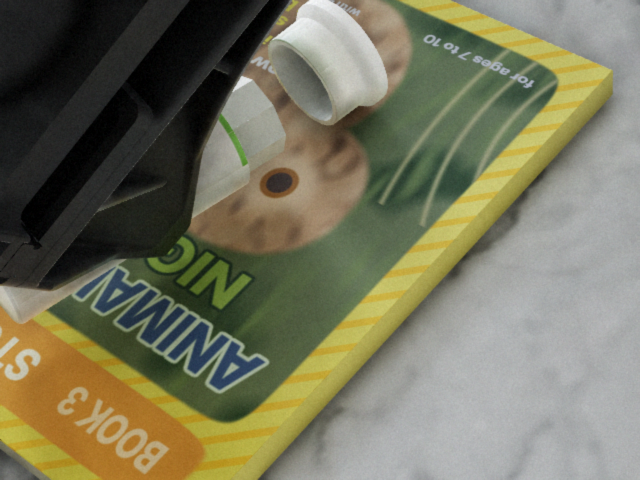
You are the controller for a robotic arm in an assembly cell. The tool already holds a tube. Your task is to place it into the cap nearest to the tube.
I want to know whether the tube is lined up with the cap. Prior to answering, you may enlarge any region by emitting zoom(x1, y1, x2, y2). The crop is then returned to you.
zoom(190, 0, 380, 190)
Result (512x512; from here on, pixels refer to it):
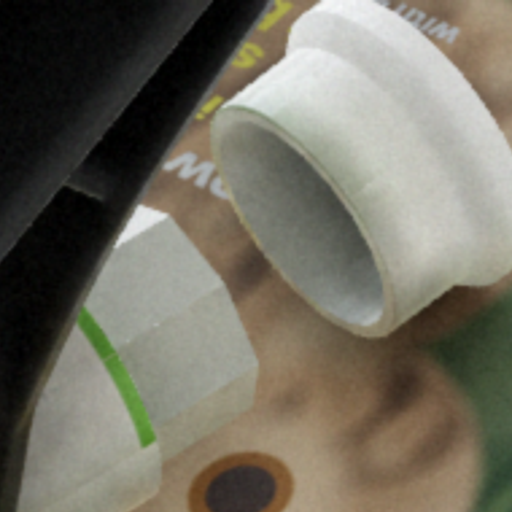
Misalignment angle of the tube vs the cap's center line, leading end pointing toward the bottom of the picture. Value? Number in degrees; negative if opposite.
+5
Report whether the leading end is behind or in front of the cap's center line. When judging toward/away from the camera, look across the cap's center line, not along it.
in front
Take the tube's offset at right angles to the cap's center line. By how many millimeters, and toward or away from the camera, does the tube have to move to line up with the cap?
4.5 mm away from the camera.
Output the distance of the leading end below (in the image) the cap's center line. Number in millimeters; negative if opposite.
-0.2
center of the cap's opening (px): (301, 223)
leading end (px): (190, 304)
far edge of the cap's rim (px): (266, 249)
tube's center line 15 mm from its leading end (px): (68, 378)
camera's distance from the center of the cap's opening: 41.2 cm
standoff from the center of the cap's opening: 16.4 mm
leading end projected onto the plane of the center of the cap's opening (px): (312, 212)
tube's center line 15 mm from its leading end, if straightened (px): (76, 390)
